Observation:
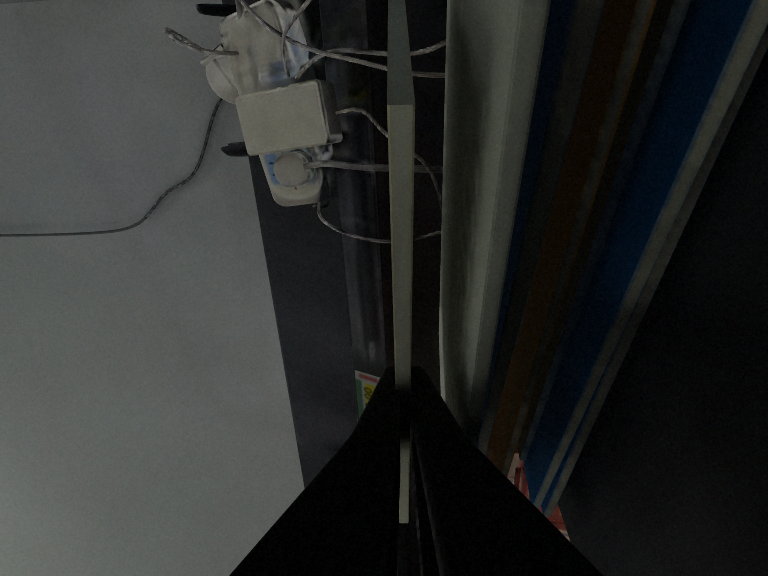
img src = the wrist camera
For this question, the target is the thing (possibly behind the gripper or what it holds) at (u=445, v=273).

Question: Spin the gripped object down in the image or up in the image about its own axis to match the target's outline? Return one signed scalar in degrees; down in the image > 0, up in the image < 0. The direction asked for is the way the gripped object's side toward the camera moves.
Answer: -1

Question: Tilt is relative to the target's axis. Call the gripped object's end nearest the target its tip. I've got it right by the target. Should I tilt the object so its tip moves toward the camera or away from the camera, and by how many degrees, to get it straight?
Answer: Tip toward the camera, 4°

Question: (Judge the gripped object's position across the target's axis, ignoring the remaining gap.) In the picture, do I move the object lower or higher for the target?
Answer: Move it higher in the picture.

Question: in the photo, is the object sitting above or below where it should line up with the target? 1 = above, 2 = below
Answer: 2

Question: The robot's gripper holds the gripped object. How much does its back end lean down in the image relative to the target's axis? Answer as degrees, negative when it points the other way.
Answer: +1

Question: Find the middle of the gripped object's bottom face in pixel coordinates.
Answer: (405, 275)

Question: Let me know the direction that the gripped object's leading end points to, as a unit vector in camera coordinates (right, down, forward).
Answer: [1.00, -0.01, -0.04]

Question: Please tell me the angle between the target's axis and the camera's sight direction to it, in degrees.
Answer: 88

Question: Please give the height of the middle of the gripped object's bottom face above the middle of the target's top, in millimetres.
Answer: 13.7

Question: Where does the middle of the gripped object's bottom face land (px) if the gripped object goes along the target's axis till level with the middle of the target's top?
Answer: (448, 275)
